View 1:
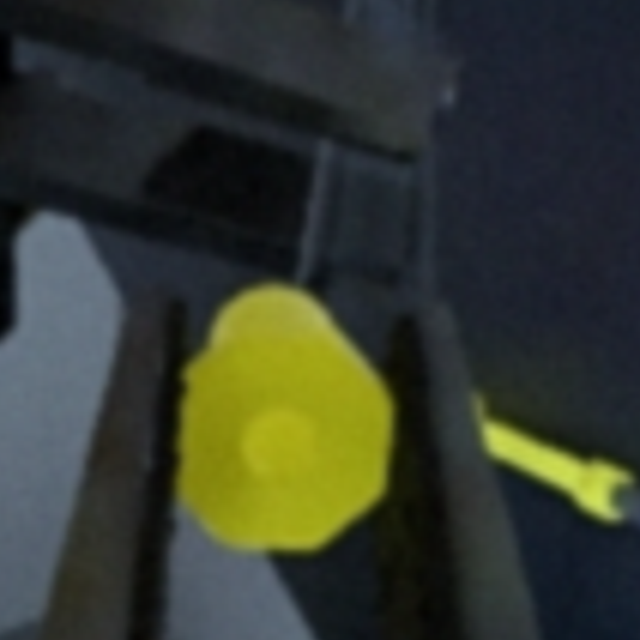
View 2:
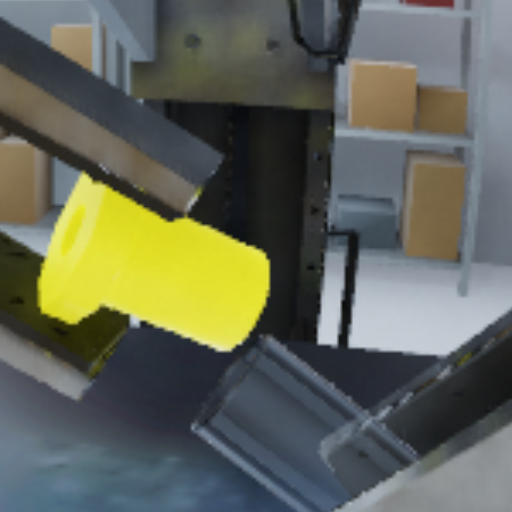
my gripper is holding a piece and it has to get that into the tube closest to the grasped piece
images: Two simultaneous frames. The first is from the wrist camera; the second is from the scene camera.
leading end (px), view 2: (242, 301)
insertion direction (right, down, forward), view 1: [0.06, -0.48, 0.87]
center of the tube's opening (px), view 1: (362, 319)
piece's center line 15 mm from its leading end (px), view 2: (155, 264)
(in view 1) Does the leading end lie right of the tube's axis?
no
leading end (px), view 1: (272, 345)
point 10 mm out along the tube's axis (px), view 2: (177, 341)
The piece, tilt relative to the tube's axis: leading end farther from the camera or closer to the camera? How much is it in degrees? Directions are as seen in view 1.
22° farther
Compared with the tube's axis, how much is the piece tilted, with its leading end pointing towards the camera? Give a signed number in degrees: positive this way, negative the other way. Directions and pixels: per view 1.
-22
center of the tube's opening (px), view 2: (228, 380)
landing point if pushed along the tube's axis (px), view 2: (273, 325)
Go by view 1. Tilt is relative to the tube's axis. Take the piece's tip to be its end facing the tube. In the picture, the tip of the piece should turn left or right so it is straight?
right
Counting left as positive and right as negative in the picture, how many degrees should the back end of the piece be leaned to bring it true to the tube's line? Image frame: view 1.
7°
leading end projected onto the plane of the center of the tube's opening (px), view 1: (278, 314)
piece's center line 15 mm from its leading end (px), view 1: (276, 393)
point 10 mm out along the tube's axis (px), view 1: (357, 373)
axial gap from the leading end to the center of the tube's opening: 6.0 mm
